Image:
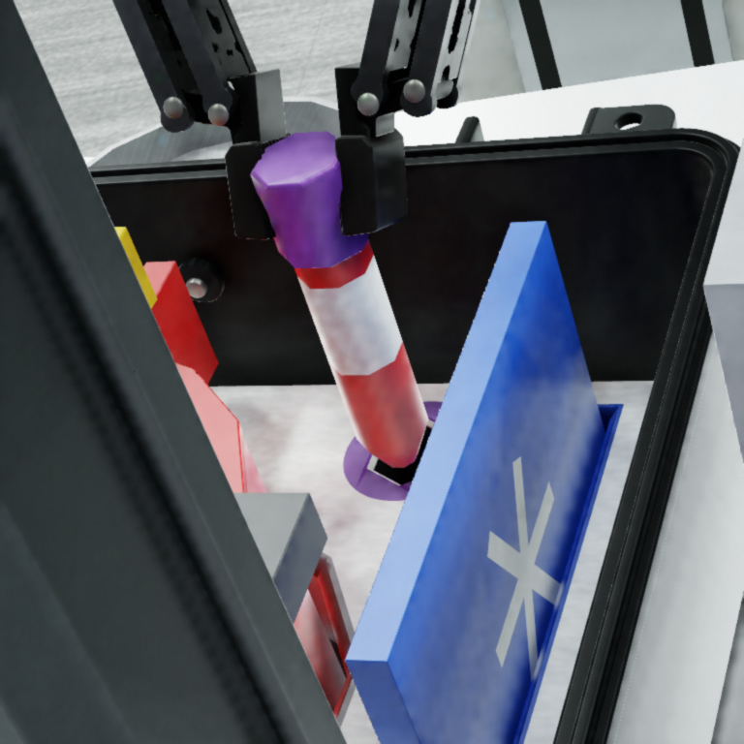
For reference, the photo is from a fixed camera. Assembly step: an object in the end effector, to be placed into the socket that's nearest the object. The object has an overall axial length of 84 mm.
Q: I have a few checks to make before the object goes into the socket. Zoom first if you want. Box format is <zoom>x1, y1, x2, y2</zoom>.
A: <zoom>230, 240, 540, 550</zoom>
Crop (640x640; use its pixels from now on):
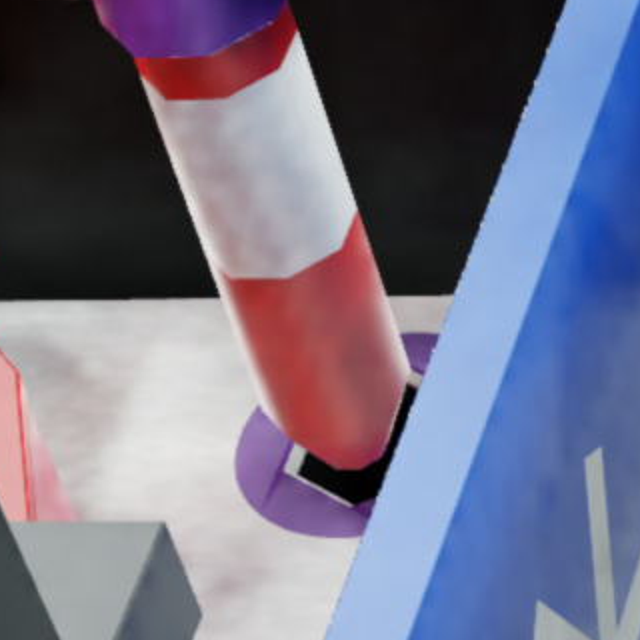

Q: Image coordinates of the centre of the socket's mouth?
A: (377, 432)

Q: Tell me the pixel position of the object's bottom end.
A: (357, 449)

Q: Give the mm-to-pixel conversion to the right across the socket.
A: 9.0

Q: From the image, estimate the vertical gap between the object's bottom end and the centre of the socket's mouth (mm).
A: 2.9 mm

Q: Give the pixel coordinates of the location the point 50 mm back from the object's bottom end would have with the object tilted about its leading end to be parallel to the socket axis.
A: (229, 98)

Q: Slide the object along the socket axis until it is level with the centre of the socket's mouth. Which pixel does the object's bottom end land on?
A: (364, 468)

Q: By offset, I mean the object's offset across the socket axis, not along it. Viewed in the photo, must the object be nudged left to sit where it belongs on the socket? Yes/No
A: No

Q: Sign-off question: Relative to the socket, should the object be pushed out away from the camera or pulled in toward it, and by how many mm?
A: Out away from the camera, 5.1 mm

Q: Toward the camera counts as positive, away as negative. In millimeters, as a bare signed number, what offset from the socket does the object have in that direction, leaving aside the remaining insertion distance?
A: 5.1

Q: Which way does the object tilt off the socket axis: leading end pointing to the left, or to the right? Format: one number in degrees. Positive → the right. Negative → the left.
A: -1

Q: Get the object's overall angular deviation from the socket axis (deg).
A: 1 degree
